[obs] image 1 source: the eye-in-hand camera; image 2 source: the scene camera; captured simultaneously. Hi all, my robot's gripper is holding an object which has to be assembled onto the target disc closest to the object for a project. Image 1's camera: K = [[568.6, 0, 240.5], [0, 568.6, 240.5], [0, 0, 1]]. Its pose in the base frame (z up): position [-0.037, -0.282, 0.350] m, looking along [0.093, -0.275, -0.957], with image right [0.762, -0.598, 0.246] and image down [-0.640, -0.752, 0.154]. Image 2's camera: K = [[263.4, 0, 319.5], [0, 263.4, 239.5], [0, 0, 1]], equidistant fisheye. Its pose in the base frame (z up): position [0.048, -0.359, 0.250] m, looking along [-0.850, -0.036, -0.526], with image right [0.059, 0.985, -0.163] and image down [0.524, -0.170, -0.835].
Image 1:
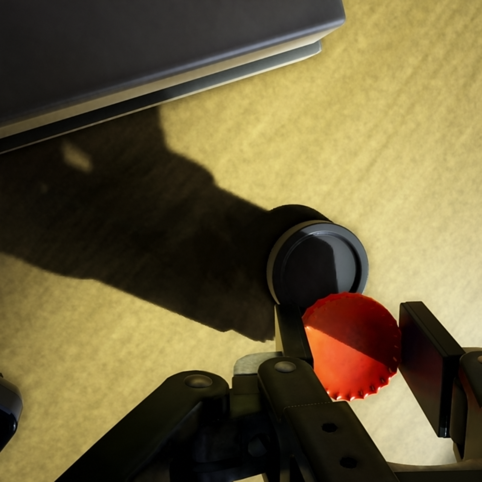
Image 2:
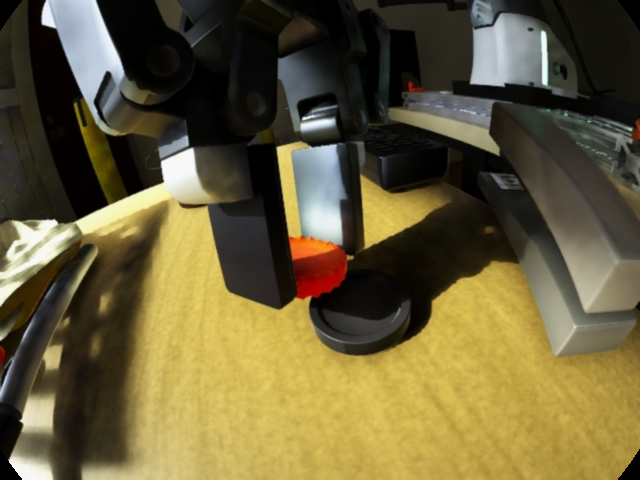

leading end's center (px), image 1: (345, 343)
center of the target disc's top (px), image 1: (322, 273)
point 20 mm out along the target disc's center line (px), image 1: (349, 289)
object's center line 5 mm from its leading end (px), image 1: (348, 348)
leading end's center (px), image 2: (295, 272)
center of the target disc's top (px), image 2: (359, 301)
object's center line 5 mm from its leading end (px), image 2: (294, 258)
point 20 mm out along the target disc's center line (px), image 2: (353, 248)
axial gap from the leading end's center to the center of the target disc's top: 8 mm
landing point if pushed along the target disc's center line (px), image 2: (301, 291)
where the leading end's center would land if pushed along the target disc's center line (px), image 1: (333, 334)
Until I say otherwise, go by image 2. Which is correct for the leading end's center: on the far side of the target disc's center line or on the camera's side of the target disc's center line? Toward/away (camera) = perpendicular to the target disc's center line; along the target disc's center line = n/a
far side
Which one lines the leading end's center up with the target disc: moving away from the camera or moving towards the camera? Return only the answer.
towards
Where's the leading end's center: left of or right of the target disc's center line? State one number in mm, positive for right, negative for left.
-18
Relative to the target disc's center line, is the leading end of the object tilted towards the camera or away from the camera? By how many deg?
towards, 9.0°
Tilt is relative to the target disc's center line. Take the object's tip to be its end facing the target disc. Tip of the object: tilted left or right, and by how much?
Left by 10.0°
